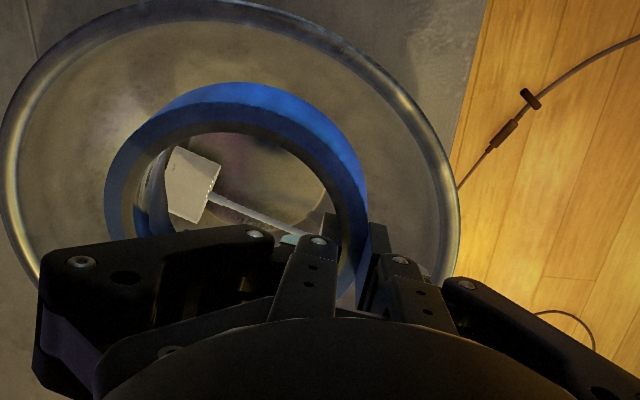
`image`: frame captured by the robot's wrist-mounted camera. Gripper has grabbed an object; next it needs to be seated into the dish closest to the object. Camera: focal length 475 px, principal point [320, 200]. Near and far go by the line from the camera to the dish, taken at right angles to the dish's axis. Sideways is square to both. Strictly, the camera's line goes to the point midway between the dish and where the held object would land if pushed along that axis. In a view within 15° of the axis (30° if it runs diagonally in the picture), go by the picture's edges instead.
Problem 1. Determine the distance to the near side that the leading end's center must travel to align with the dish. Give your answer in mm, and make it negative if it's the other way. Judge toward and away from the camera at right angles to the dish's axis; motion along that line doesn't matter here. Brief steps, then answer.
Leading end at [248, 199], dish at [225, 245]
Gap along the axis ≈ 1.2 mm
Pushed straight in, it lands at [249, 198]
Its miss has a component of 52.9 px to the near side
Scale that way ≈ 1.98 px/mm
Offset = 52.9 / 1.98 = 26.7 mm
=> -26.7
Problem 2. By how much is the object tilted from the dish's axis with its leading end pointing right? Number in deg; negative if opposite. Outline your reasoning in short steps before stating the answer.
Leading end at [248, 199]
10 mm back along its center line: [243, 212]
If it were straight, that would be at [243, 212]
The difference has a component of 0.0 px left
At about 2.62 px/mm, that's 0.0 / 2.62 = 0.0 mm
Its rear end leans asin(0.0 / 10) = 0° that way
=> 0
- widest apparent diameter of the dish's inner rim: 447 px
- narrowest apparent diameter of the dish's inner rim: 361 px
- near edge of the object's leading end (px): [292, 93]
